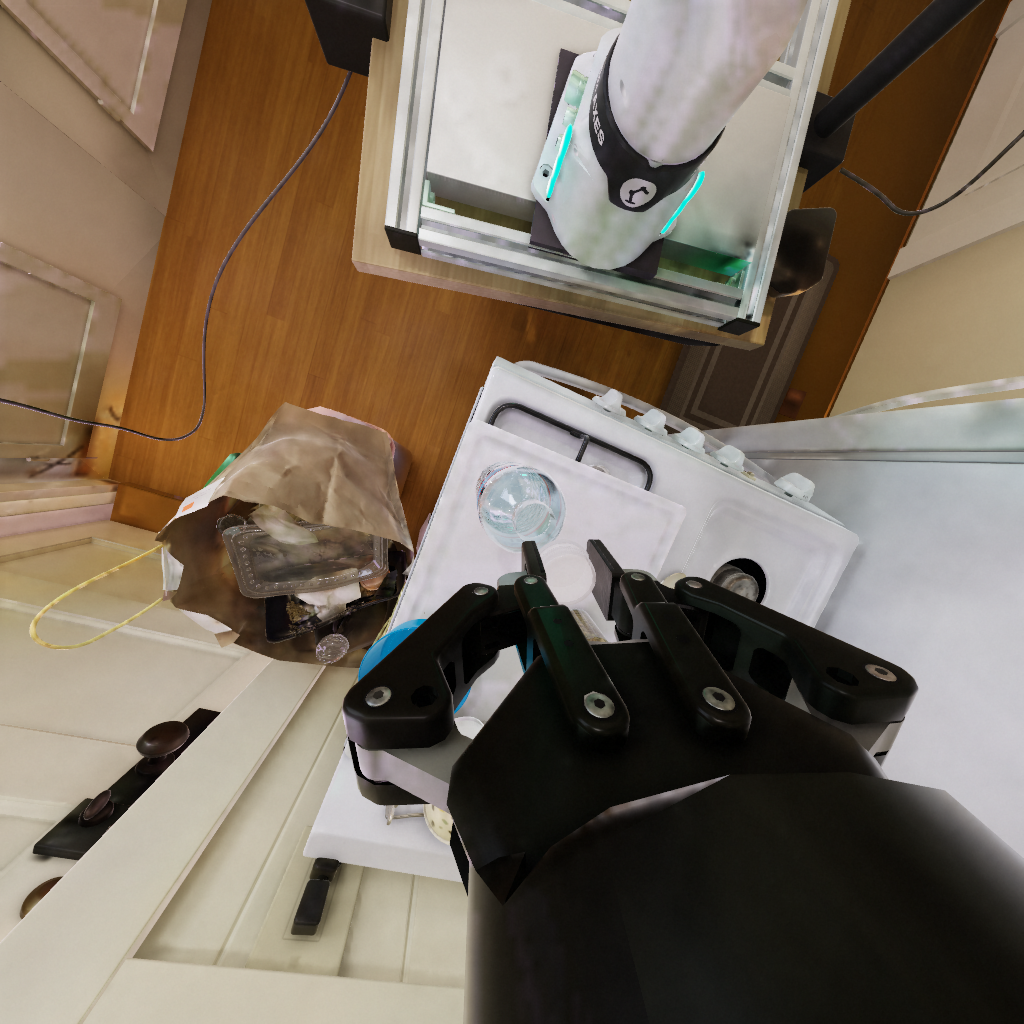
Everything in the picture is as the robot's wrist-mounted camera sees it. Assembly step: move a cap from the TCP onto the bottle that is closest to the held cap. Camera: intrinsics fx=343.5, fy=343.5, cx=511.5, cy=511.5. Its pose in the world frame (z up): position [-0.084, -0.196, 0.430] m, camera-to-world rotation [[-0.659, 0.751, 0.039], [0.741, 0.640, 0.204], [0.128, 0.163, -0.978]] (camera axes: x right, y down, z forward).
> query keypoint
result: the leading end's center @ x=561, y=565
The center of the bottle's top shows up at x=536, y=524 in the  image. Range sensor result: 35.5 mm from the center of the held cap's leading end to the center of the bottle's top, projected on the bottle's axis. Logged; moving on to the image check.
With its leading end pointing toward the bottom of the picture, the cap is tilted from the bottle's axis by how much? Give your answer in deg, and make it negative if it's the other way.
-9
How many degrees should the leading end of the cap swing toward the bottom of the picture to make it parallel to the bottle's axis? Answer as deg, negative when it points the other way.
9
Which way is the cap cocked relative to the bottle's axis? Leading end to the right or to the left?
right
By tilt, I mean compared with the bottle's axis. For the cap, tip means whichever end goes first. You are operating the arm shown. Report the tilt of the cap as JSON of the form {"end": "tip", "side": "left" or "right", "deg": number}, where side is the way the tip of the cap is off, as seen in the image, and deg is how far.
{"end": "tip", "side": "right", "deg": 5}
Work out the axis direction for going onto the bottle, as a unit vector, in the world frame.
[0.00, 0.00, -1.00]
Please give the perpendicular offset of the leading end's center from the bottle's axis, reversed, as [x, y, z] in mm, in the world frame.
[-6.8, -13.4, 0.0]
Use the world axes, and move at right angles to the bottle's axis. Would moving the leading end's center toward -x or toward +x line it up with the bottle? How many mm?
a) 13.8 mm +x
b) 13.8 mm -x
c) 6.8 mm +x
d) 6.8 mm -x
d
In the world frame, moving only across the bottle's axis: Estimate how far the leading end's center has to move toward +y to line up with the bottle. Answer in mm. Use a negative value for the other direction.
-13.4
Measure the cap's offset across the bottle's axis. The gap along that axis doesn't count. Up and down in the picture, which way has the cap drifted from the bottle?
Down
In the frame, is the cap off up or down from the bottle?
down
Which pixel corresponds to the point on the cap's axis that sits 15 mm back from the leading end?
x=567, y=581
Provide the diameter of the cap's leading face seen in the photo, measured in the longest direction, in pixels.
58 px
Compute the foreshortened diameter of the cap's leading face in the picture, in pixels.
51 px
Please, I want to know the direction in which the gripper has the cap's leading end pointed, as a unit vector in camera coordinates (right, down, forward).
[-0.05, -0.32, 0.95]
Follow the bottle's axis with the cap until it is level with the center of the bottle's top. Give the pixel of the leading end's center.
x=545, y=546
